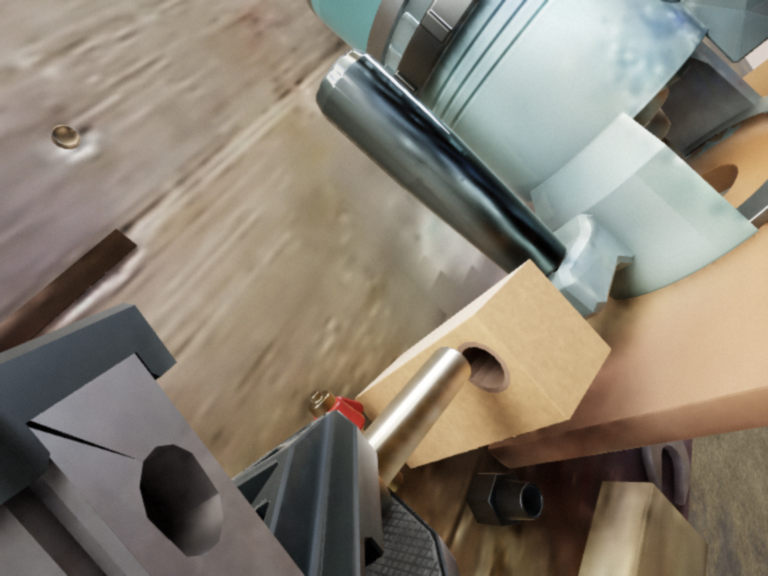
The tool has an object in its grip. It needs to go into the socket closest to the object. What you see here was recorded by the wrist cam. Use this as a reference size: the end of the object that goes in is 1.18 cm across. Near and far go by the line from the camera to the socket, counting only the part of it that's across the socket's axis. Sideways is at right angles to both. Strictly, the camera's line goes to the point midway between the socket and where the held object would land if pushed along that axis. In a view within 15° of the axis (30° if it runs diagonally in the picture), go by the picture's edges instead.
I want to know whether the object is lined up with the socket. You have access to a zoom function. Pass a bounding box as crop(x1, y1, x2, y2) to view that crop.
crop(280, 230, 540, 490)
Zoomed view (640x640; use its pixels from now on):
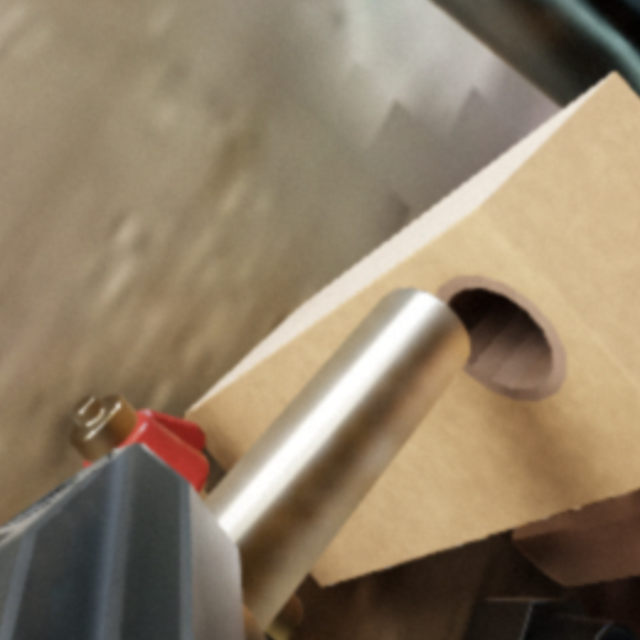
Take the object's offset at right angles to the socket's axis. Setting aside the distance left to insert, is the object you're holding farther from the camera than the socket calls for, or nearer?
Nearer
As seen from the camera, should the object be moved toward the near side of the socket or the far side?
far
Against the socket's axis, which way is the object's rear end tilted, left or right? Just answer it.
right
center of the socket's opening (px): (497, 339)
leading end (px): (425, 327)
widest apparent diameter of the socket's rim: 128 px
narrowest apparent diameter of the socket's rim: 78 px
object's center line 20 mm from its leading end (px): (331, 443)
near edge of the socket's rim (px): (525, 309)
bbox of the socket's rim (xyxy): [445, 288, 552, 388]
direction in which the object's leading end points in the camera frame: [0.59, -0.50, 0.63]
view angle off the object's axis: 51 deg
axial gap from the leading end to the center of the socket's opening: 10.1 mm
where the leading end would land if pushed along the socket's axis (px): (471, 279)
